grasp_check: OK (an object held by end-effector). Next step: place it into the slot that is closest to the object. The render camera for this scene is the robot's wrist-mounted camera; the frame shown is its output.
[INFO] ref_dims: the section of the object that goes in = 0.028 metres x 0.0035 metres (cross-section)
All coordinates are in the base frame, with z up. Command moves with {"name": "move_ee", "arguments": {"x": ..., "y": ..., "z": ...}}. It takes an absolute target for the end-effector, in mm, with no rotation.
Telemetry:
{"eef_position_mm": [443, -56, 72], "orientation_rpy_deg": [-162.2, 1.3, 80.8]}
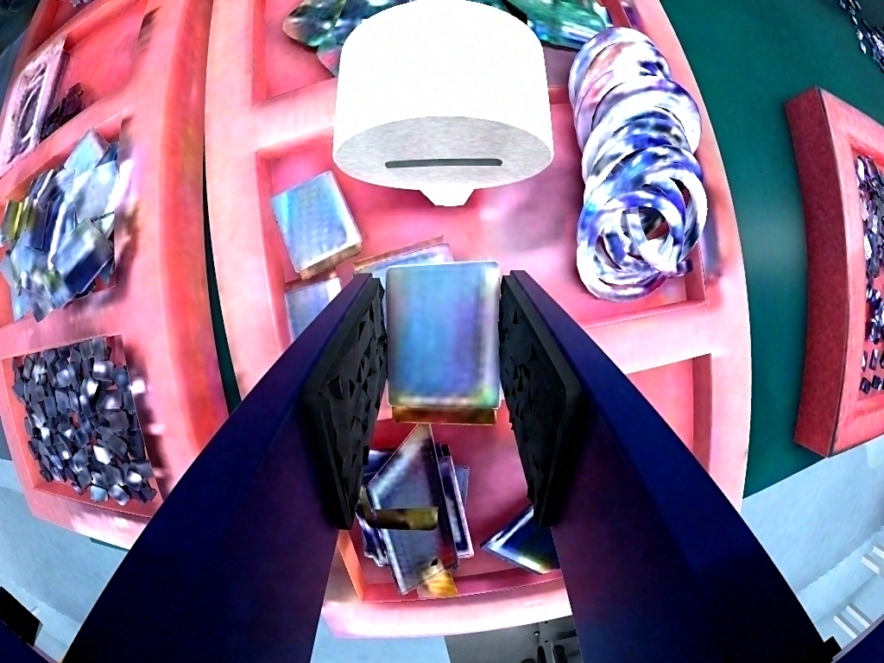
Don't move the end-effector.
{"name": "move_ee", "arguments": {"x": 443, "y": -56, "z": 72}}
